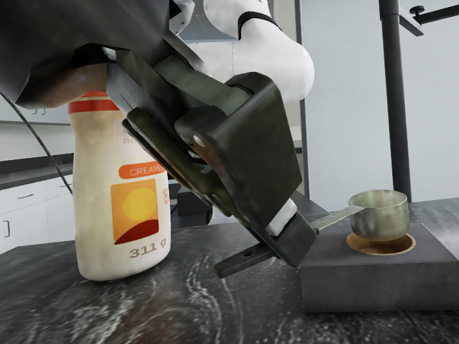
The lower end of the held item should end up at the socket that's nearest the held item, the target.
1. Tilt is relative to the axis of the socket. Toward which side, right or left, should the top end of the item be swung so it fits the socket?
right
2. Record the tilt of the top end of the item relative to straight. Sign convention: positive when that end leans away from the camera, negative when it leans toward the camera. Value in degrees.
-4°
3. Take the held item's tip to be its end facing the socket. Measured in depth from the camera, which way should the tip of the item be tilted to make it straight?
Toward the camera
